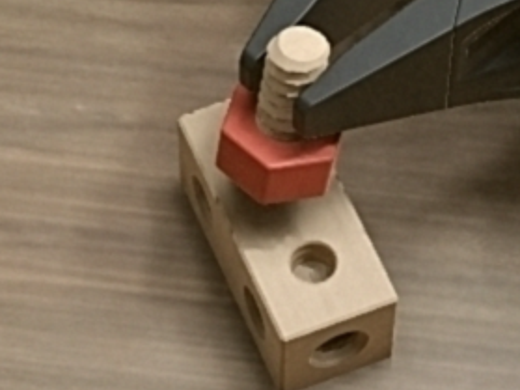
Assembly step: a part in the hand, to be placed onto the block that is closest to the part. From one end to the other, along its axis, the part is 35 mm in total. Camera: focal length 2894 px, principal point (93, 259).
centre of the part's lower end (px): (277, 158)
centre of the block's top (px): (285, 205)
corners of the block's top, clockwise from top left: (175, 115), (289, 75), (400, 298), (281, 341)
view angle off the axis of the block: 31°
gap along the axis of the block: 12.8 mm
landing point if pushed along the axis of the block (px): (276, 189)
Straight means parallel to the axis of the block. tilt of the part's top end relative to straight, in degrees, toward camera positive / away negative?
-10°
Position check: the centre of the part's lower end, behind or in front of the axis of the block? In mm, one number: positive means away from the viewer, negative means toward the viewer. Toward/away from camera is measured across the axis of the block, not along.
+3.8
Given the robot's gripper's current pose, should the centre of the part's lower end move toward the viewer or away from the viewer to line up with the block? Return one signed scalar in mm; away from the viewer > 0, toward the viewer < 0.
-3.8
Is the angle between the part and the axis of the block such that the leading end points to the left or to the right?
left
